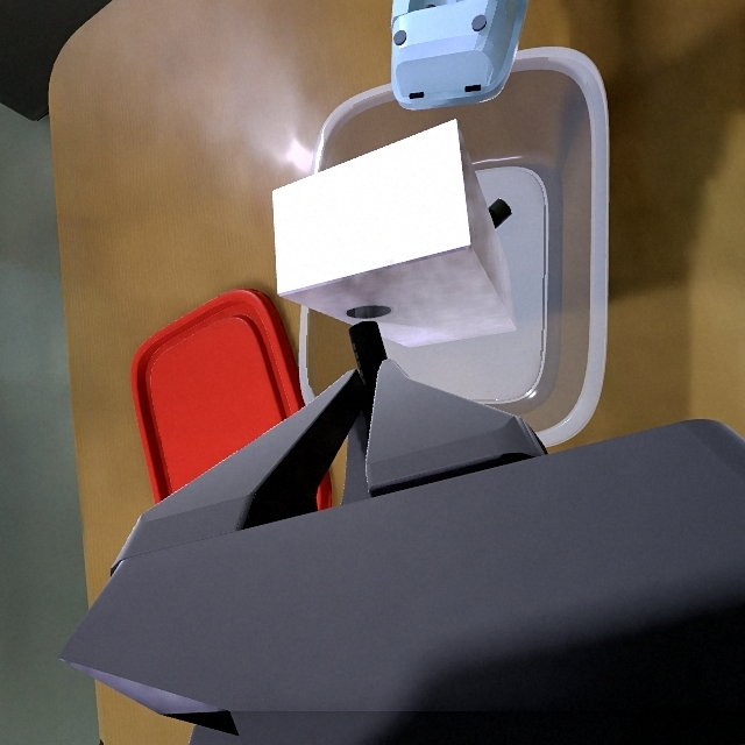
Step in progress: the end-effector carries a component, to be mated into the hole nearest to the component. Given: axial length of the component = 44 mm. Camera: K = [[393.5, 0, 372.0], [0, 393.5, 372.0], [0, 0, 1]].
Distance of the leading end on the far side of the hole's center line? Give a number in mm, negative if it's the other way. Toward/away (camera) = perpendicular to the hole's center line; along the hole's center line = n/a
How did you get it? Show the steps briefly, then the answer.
Leading end at [361, 323], hole at [368, 312]
Gap along the axis ≈ 3.3 mm
Pushed straight in, it lands at [360, 313]
Its miss has a component of 0.6 px away from the camera
Scale that way ≈ 0.82 px/mm
Offset = 0.6 / 0.82 = 0.7 mm
Answer: 0.7

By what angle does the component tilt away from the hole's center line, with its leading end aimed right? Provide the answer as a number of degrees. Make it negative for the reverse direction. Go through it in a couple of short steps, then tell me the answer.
Leading end at [361, 323]
10 mm back along its center line: [369, 350]
If it were straight, that would be at [363, 352]
The difference has a component of 5.7 px right
At about 3.03 px/mm, that's 5.7 / 3.03 = 1.9 mm
Its rear end leans asin(1.9 / 10) = 11° that way, so its leading end points left
Answer: -11

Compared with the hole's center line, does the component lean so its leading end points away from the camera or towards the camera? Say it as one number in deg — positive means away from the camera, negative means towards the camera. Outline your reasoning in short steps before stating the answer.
Leading end at [361, 323]
10 mm back along its center line: [369, 350]
If it were straight, that would be at [363, 352]
The difference has a component of 0.5 px towards the camera
At about 0.53 px/mm, that's 0.5 / 0.53 = 0.9 mm
Its rear end leans asin(0.9 / 10) = 5° that way, so its leading end points away from the camera
Answer: 5

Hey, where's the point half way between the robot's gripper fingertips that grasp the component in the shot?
[376, 381]

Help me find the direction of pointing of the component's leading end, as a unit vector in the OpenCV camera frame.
[-0.26, -0.94, 0.21]

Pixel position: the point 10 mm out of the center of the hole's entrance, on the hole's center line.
[370, 341]
